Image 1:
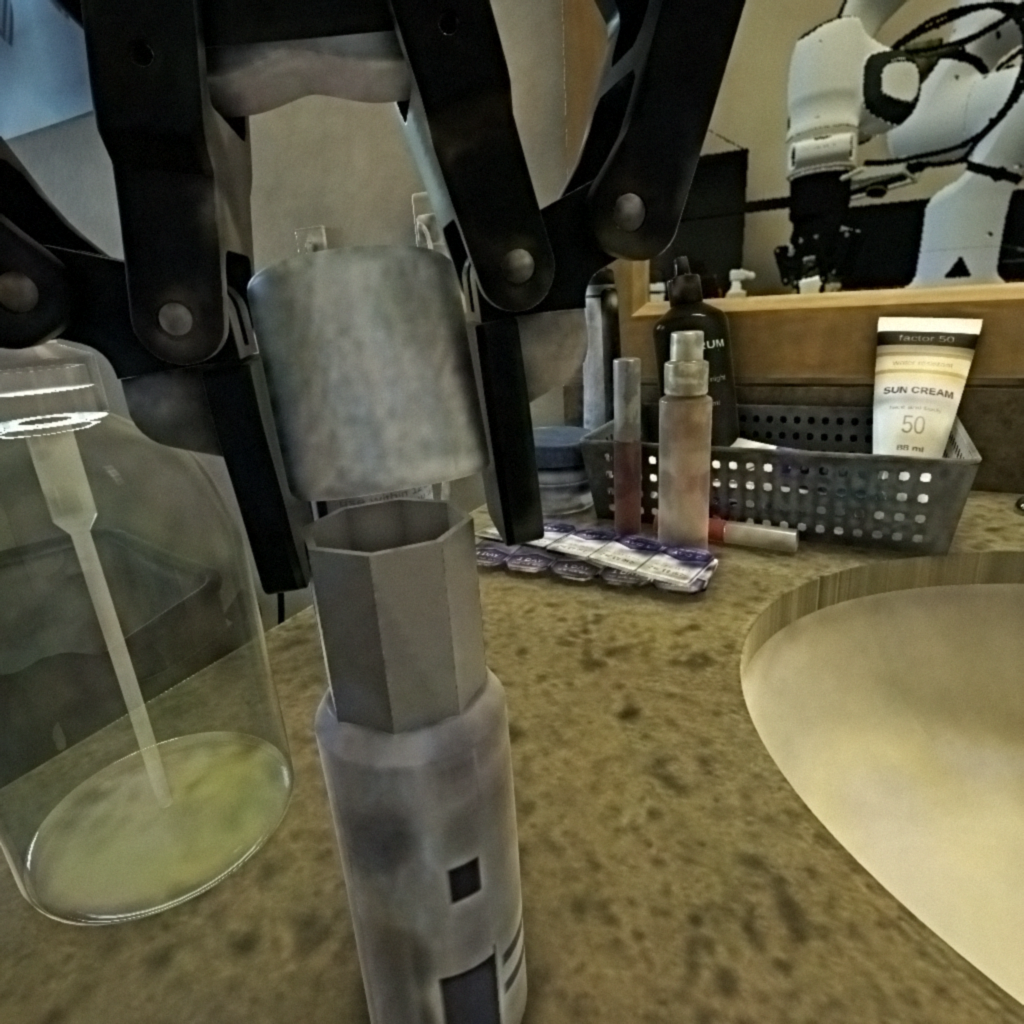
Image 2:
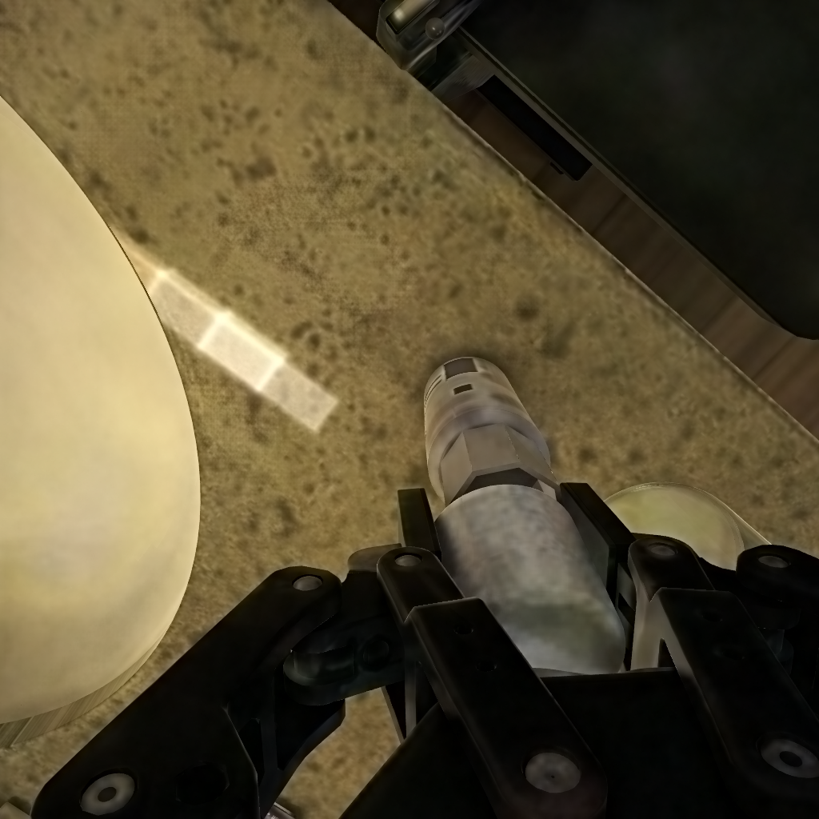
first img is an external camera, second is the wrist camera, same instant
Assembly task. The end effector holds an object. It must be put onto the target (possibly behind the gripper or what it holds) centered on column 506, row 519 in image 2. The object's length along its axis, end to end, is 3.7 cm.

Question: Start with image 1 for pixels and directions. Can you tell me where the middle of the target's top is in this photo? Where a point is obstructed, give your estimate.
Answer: [386, 523]
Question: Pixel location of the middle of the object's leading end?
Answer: [395, 483]
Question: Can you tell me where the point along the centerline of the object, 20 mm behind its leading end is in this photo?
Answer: [374, 369]
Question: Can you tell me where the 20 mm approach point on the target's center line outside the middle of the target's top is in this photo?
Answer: [371, 408]
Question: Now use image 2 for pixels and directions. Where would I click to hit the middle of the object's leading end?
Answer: [500, 542]
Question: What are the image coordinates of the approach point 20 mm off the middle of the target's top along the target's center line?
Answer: [519, 558]
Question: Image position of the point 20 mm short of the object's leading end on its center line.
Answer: [517, 601]
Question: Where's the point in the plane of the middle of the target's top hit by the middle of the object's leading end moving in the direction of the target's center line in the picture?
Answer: [497, 531]
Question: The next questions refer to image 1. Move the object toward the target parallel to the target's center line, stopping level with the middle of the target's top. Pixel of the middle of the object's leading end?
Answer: [399, 515]
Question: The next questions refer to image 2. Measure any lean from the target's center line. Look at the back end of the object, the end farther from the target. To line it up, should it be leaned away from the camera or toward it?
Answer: Toward it
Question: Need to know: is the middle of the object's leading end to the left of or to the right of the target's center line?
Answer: left
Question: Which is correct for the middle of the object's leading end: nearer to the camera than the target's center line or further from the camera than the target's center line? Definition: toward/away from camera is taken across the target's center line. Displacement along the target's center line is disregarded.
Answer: further
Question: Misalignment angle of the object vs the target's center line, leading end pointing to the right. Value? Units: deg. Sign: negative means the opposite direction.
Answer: 0
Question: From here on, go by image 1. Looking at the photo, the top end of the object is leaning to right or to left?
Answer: left
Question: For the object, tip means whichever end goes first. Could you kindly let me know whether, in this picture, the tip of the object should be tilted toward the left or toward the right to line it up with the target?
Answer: The tip should be tilted toward the left.
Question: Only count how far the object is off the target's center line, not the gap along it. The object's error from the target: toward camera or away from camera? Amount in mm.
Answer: Away from camera, 3 mm.
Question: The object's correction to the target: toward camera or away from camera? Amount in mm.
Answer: Toward camera, 3 mm.
